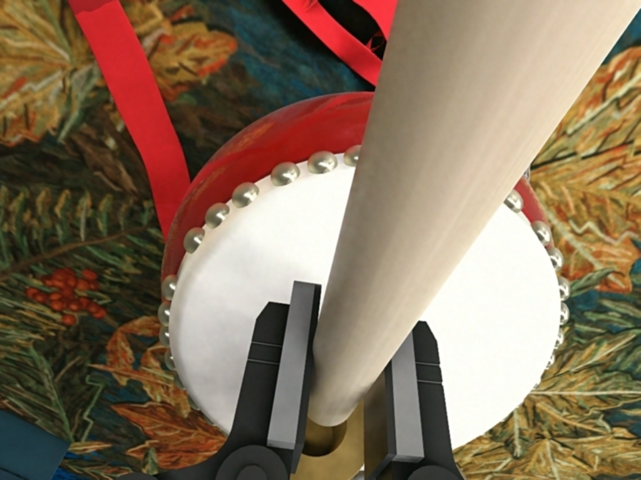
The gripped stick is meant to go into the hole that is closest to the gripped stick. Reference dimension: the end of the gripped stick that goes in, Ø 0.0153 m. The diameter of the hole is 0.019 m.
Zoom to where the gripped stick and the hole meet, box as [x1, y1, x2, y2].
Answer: [240, 290, 430, 480]
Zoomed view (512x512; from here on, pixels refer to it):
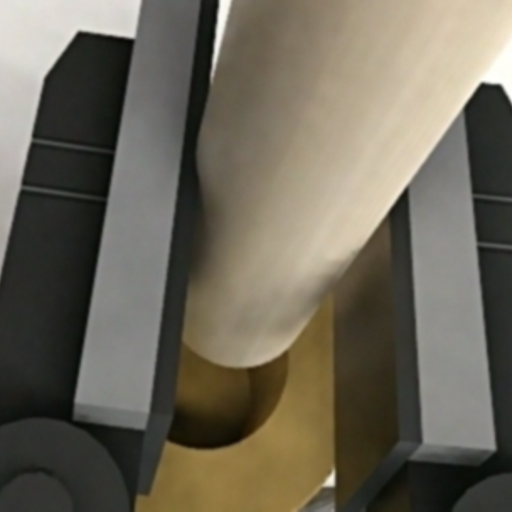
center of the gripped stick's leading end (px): (235, 293)
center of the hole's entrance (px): (202, 350)
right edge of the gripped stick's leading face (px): (306, 296)
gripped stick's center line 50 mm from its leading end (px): (329, 87)
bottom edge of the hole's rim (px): (201, 449)
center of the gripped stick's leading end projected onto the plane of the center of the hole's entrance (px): (220, 314)
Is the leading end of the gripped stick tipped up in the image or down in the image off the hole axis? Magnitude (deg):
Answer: up, 2°
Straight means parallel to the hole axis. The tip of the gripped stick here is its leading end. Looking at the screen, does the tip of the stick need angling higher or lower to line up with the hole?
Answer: Lower
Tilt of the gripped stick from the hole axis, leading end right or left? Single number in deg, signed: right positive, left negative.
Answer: 6
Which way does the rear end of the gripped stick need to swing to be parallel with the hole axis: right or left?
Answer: right
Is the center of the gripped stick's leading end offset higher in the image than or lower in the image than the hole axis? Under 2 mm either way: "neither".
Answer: higher
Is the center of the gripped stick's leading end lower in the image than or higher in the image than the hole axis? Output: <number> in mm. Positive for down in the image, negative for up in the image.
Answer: -3.9
